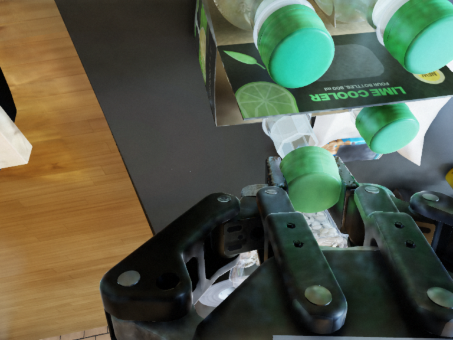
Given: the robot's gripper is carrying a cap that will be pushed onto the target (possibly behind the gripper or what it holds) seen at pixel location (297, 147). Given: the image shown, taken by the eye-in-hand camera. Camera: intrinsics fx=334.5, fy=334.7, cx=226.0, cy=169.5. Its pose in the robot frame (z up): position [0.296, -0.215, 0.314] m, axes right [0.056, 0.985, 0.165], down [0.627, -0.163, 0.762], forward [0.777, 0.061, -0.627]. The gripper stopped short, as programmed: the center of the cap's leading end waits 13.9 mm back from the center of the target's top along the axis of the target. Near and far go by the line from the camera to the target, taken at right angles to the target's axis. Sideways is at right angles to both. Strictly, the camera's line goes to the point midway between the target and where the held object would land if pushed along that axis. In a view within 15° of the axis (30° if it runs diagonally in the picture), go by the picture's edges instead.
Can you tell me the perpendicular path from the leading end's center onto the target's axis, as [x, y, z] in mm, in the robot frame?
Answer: [0.5, 0.0, 0.0]
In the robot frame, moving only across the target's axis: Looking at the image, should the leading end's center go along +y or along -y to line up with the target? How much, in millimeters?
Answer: 0.0 mm
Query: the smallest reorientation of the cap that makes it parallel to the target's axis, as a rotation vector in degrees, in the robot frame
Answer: [-11, 10, 0]
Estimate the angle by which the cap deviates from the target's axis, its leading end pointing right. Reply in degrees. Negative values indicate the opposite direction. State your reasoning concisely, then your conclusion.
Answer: Leading end at (306, 168)
10 mm back along its center line: (310, 182)
If it were straight, that would be at (314, 185)
The difference has a component of 2.6 px left
At about 2.32 px/mm, that's 2.6 / 2.32 = 1.1 mm
Its rear end leans asin(1.1 / 10) = 6° that way, so its leading end points right
Answer: 6
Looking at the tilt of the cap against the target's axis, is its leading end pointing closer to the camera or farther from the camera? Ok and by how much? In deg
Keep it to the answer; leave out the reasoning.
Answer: 13° farther
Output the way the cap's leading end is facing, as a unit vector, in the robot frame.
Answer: [0.17, 0.19, -0.97]
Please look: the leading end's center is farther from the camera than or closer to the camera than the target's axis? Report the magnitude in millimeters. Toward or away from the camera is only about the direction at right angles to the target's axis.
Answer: 0.5 mm closer
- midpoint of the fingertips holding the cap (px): (300, 174)
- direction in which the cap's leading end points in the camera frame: [0.03, -0.66, 0.75]
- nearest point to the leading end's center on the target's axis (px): (306, 168)
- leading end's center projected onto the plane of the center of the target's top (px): (298, 146)
